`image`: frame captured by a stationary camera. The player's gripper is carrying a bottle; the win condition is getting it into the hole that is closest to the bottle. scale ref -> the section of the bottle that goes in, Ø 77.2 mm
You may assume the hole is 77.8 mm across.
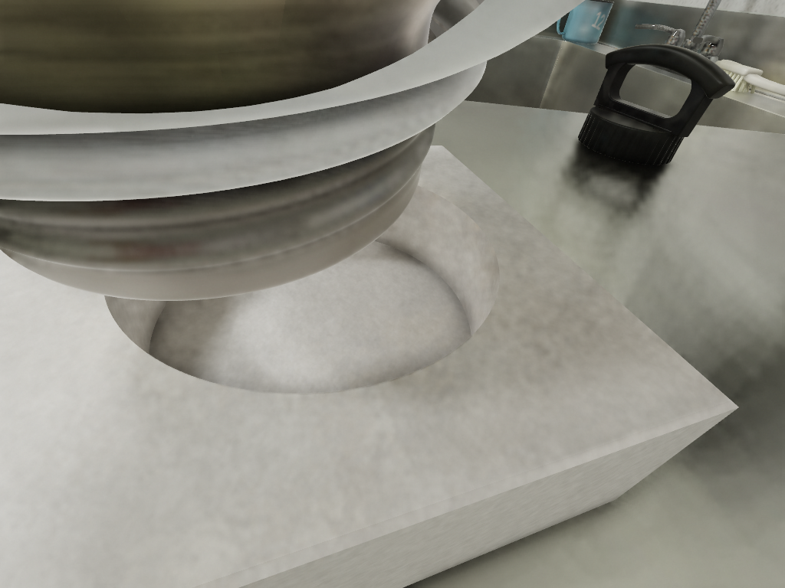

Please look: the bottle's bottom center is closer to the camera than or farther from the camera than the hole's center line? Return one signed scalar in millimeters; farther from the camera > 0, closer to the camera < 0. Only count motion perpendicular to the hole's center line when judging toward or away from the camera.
-9.3
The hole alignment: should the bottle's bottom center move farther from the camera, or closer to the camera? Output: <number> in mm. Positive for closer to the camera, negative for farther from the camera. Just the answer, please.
-9.3
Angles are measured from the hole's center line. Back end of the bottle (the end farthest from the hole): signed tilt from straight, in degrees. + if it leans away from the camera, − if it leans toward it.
-10°
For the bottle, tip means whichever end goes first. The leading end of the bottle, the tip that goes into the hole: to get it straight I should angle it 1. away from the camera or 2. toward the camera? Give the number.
2
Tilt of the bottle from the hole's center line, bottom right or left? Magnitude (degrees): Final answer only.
4 deg right
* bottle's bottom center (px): [229, 150]
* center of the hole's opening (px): [319, 237]
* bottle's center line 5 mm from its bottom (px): [219, 116]
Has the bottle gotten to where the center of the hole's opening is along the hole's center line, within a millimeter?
no
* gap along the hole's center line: 22.2 mm
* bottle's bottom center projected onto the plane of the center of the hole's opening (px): [251, 268]
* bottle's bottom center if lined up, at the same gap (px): [316, 130]
